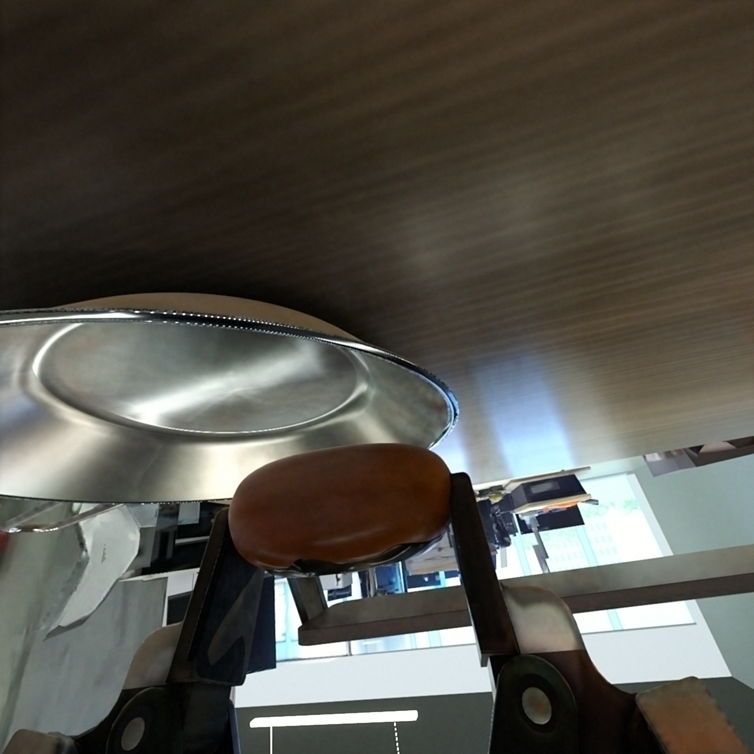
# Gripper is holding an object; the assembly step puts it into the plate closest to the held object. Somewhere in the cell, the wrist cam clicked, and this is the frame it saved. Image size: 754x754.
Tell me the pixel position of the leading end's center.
(343, 462)
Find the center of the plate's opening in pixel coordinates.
(225, 459)
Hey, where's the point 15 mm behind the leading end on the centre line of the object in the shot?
(348, 514)
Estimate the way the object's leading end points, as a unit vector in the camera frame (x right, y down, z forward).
[-0.14, -0.91, 0.39]
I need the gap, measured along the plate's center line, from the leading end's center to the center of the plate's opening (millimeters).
4.3 mm
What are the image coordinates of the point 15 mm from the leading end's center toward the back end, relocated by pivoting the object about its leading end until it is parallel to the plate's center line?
(348, 514)
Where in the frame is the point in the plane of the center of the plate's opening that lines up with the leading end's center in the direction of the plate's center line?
(342, 448)
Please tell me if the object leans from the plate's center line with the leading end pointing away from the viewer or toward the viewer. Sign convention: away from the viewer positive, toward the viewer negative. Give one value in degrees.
-4
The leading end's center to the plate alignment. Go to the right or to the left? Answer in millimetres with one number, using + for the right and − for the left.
-34.2
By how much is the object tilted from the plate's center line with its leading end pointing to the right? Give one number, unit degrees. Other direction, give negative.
-1
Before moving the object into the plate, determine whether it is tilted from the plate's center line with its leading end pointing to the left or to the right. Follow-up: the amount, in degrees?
left, 1 deg
